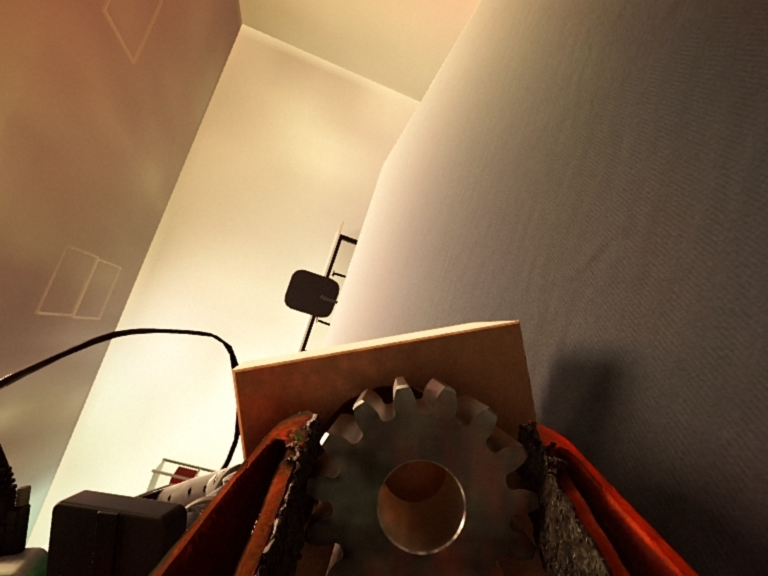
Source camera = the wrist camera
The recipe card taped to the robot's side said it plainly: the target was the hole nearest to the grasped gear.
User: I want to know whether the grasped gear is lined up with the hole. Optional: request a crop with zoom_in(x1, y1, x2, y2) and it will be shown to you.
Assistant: zoom_in(190, 196, 570, 576)
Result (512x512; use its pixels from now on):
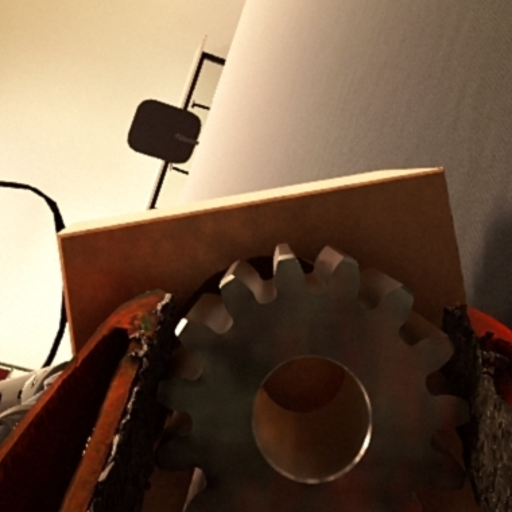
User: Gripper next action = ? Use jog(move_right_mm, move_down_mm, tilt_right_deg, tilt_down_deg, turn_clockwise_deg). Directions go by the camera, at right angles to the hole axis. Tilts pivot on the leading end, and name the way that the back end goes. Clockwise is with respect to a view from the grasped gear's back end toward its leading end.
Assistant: jog(-3.1, 3.4, 14, 2, 0)
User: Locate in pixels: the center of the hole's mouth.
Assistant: (273, 372)
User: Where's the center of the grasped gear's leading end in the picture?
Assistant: (301, 365)
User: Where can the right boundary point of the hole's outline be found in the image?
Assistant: (380, 364)
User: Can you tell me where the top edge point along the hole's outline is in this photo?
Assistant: (273, 254)
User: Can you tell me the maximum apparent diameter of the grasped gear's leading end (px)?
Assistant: 253 px
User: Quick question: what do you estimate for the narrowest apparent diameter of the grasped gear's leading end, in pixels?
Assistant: 240 px
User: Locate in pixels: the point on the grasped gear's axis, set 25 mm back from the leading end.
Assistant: (311, 417)
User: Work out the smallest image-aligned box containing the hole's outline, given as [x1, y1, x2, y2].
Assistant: [157, 256, 379, 496]
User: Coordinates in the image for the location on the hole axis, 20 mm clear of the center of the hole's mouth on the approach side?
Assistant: (305, 414)
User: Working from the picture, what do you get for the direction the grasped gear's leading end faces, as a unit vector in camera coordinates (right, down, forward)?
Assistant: [0.02, 0.14, 0.99]
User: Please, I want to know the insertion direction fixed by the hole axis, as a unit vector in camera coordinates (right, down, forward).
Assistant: [-0.23, 0.10, 0.97]
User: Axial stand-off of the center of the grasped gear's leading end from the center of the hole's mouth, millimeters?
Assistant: 7.9 mm
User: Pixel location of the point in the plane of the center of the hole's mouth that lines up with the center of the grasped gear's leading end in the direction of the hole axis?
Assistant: (289, 353)
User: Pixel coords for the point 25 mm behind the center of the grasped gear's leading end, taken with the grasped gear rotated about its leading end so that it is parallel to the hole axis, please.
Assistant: (356, 424)
